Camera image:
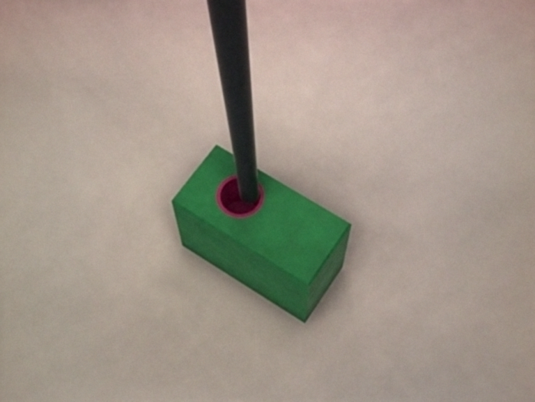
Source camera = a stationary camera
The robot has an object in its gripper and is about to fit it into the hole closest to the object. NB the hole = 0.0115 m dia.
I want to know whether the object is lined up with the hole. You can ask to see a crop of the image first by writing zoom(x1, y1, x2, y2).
zoom(180, 120, 290, 230)
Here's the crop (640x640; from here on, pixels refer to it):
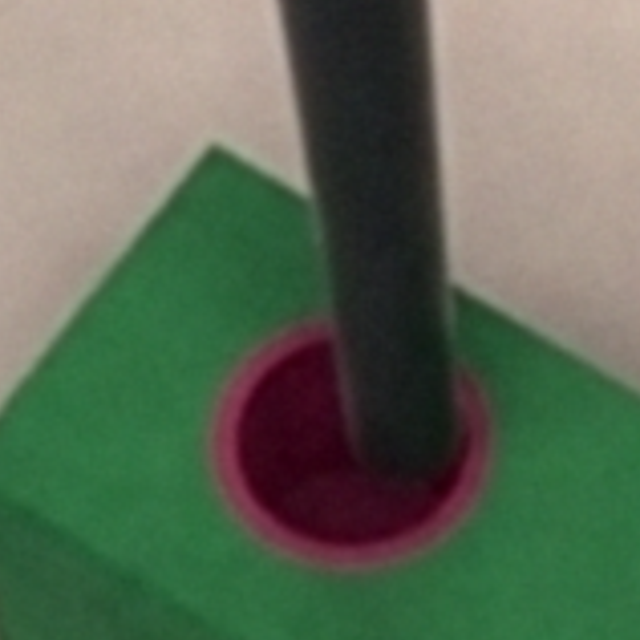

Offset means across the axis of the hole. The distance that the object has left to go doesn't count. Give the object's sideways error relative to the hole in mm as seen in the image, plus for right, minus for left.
+2.7 mm

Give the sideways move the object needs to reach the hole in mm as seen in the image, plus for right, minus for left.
-2.7 mm

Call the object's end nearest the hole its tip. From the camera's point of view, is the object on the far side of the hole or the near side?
The near side

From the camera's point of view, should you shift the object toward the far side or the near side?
The far side

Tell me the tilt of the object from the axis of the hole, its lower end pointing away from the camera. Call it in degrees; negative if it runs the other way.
-5

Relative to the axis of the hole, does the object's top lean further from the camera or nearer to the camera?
further

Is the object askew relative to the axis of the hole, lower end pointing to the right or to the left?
right

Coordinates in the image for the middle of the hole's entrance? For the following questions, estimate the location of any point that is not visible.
(351, 439)

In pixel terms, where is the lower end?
(407, 447)

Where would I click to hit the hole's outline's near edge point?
(358, 546)

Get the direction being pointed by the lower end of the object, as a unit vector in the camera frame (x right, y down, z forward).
[0.04, 0.51, 0.86]

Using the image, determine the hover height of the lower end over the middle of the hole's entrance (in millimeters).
1.1

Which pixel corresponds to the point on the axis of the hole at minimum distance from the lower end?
(351, 429)

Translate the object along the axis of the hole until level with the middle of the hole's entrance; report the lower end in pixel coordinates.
(408, 457)

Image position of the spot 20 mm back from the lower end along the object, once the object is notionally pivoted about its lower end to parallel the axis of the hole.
(397, 251)
